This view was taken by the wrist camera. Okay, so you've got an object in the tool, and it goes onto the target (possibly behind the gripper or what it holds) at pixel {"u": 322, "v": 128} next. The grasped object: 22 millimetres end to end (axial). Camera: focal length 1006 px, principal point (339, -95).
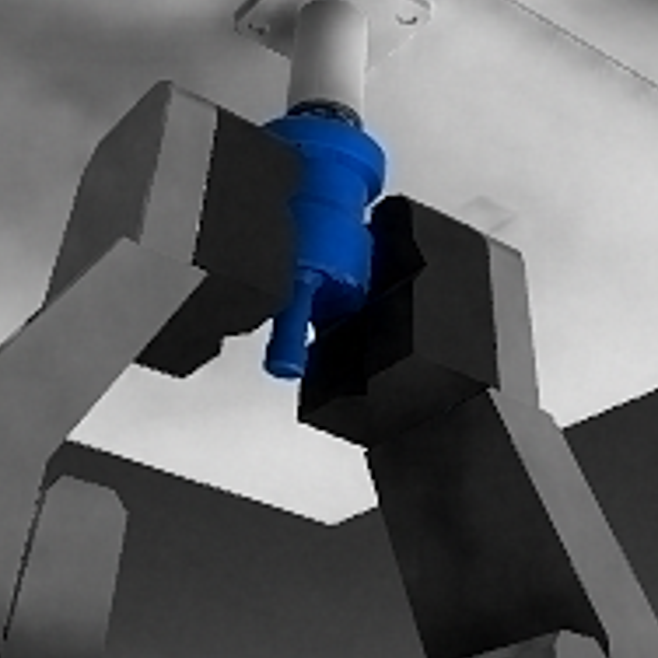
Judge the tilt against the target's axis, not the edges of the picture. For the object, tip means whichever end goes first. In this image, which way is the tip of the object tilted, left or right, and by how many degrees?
Right, 3 degrees

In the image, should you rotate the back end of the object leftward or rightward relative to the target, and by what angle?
Rightward, 3°

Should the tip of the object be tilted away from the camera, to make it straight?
Yes

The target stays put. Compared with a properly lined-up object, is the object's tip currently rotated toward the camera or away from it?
The tip is rotated 5° toward the camera.
